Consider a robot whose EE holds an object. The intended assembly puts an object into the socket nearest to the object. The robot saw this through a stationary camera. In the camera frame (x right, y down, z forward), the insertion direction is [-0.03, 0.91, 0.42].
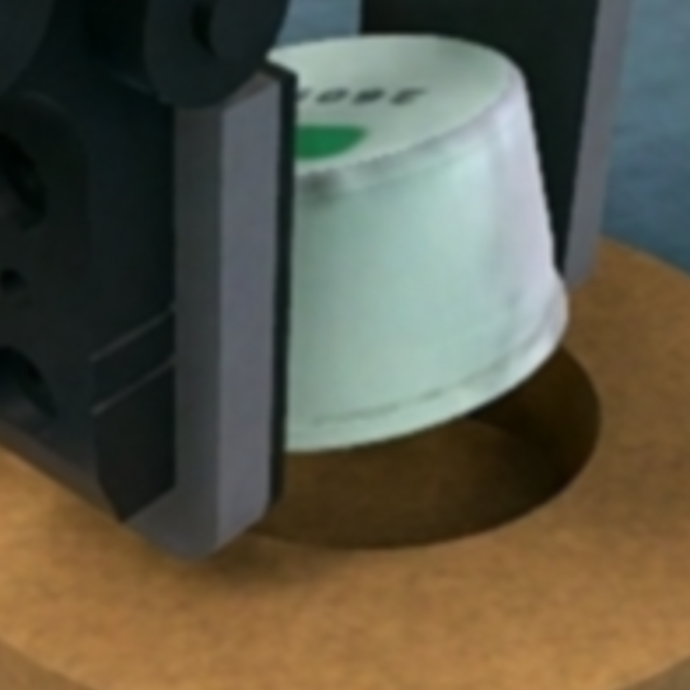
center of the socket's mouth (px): (373,406)
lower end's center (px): (353,342)
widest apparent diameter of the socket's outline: 460 px
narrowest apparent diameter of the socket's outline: 258 px
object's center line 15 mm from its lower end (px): (321,165)
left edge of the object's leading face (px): (139,376)
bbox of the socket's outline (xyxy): [141, 291, 601, 549]
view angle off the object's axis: 64 degrees
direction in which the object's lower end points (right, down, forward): [0.14, 0.93, 0.33]
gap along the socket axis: 7.0 mm
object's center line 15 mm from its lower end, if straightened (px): (353,171)
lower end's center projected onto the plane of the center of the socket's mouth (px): (353,417)
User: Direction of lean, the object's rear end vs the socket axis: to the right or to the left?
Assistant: left
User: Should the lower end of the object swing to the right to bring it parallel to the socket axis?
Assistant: no
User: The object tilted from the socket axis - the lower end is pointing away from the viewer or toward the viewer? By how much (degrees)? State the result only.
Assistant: toward, 6 degrees
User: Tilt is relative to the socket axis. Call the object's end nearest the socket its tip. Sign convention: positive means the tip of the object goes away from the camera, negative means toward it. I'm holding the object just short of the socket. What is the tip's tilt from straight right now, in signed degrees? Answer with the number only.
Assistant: -6
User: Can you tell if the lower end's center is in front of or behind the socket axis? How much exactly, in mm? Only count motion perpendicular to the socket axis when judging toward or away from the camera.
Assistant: in front, 1.6 mm
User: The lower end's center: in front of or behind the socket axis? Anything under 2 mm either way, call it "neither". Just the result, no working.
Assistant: neither
